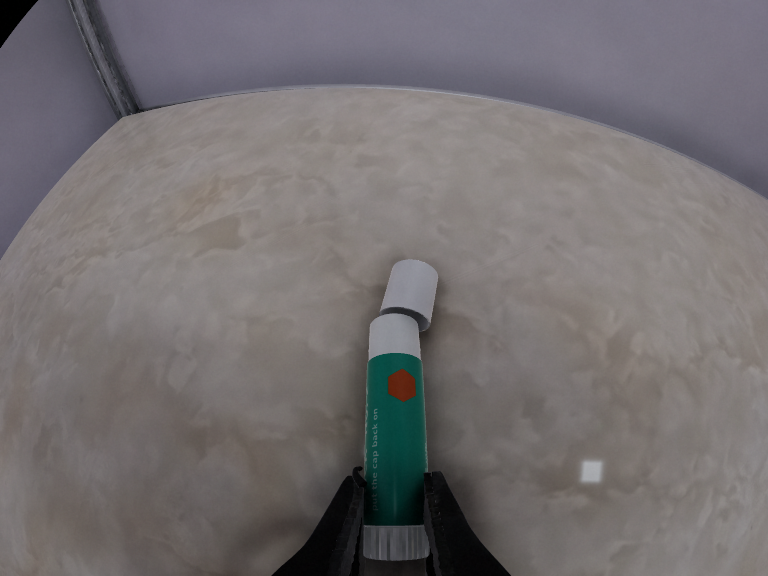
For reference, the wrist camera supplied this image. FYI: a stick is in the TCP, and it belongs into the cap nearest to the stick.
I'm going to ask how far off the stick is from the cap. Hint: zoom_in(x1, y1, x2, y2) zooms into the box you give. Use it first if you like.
zoom_in(250, 210, 520, 480)
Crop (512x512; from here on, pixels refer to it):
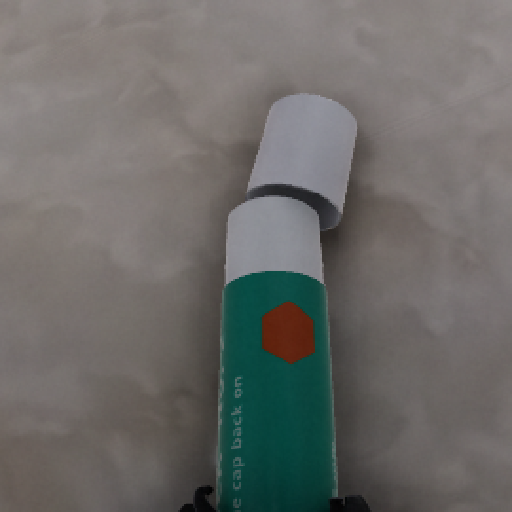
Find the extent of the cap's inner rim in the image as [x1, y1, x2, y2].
[248, 184, 338, 231]
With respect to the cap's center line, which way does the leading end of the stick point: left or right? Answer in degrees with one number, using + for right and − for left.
-13
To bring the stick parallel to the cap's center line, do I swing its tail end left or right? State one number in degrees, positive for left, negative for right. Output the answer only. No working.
13
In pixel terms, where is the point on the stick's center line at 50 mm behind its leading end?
[277, 482]
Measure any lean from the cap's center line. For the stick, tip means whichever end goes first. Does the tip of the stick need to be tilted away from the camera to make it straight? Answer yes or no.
no
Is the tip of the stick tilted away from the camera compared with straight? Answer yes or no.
yes
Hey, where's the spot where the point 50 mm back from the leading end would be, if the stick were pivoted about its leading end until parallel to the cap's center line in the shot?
[207, 477]
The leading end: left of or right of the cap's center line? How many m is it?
left, 0.0032 m
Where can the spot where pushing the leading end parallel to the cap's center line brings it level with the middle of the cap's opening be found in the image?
[276, 206]
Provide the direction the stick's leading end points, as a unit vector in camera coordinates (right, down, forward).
[0.00, -0.77, 0.63]
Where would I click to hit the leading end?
[273, 221]
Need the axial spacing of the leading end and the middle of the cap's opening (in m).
0.0033 m
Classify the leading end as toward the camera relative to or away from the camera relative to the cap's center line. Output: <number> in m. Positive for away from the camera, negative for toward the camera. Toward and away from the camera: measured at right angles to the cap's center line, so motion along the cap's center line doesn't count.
0.0005
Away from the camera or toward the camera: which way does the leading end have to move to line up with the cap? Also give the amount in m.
toward, 0.0005 m
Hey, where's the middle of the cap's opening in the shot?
[292, 209]
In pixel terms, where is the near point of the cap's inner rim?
[298, 187]
